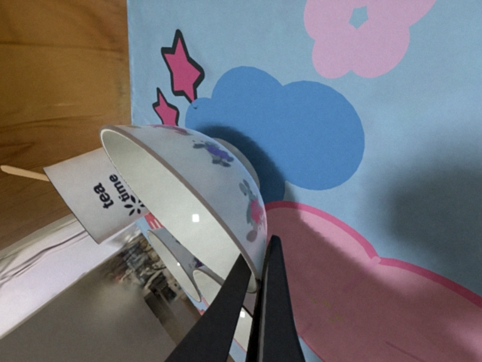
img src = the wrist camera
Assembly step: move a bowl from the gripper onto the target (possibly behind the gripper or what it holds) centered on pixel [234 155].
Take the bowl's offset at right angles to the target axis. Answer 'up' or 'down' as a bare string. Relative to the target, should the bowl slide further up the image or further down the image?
up
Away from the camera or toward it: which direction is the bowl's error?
Away from the camera.
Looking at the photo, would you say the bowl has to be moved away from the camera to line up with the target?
No
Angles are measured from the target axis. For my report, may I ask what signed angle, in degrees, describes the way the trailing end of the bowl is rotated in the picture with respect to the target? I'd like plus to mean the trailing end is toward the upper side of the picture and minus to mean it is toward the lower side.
-9°
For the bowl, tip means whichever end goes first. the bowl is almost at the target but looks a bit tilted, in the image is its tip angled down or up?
its tip is angled up.
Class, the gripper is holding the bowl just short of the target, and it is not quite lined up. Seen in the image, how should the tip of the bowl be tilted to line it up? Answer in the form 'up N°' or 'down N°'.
down 9°
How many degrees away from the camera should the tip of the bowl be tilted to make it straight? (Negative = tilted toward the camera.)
3°
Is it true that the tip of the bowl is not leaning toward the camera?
No
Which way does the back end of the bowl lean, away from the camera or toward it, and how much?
Away from the camera, 3 degrees.
